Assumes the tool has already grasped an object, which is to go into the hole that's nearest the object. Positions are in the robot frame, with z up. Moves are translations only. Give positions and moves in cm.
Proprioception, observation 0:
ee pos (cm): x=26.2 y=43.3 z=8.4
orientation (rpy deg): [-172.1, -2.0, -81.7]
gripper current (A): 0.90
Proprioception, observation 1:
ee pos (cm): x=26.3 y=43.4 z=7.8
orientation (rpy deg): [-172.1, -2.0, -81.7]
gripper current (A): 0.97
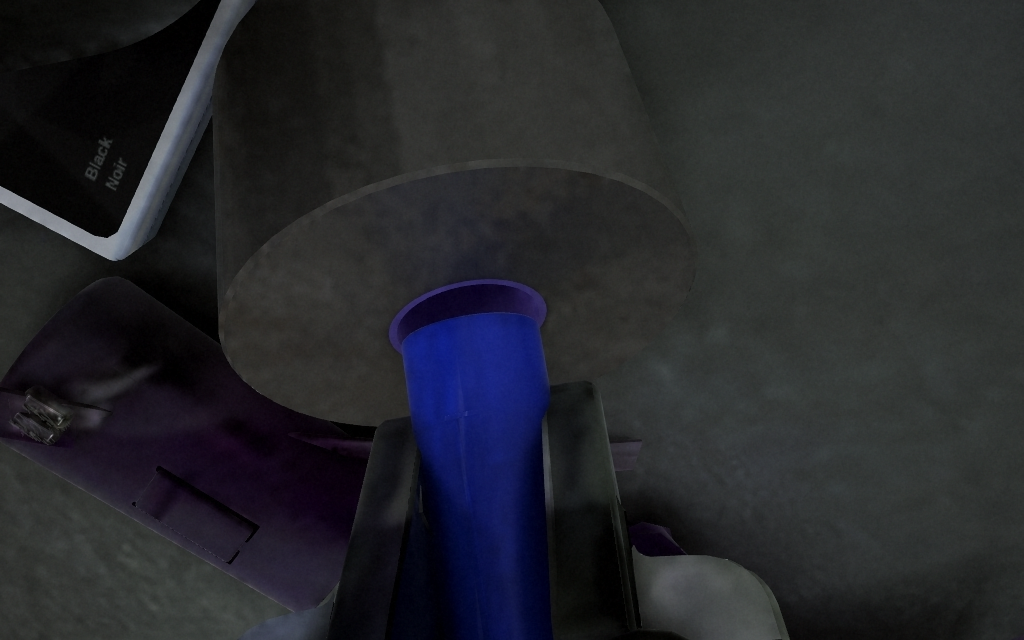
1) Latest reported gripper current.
0.97 A

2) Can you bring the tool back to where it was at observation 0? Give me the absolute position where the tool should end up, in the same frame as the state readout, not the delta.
x=26.2 y=43.3 z=8.4
